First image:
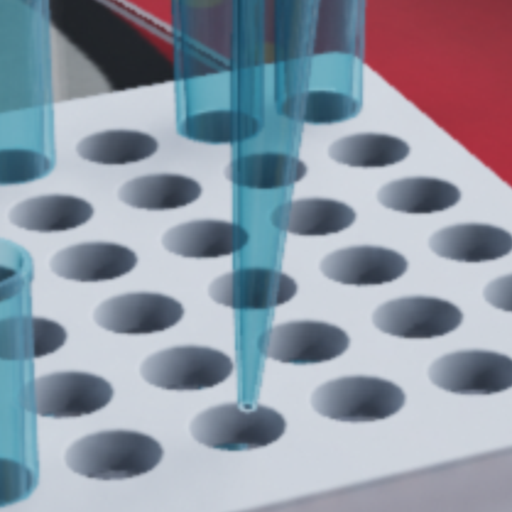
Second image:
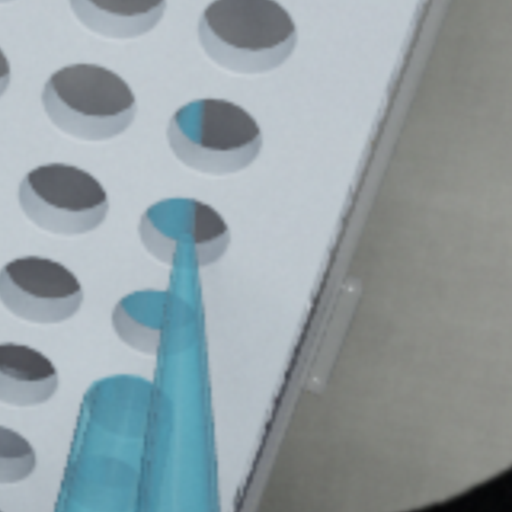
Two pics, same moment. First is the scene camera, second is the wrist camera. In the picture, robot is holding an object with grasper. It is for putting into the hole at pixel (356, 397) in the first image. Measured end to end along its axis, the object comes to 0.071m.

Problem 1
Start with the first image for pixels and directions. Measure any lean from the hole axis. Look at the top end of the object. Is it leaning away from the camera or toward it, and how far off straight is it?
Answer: Toward the camera, 5 degrees

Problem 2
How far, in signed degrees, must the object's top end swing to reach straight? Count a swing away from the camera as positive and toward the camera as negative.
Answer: +5°

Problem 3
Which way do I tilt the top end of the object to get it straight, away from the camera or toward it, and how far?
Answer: Away from the camera, 5 degrees

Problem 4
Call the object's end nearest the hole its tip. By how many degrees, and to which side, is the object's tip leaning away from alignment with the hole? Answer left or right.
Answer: 4 degrees, left

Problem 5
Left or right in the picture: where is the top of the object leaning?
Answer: Right

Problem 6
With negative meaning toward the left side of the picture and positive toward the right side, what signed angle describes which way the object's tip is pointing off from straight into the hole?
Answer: -4°

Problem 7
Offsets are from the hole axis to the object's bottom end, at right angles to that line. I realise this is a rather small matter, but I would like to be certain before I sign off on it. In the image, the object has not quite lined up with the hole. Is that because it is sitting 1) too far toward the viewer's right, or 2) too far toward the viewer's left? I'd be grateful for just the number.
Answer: 2

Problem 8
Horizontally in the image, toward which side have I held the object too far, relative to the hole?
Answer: The left.

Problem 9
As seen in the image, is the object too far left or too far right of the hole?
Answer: Too far left

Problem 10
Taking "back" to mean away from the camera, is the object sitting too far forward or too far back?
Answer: too far forward

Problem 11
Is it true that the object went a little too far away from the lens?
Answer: No

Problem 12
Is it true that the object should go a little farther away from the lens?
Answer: Yes
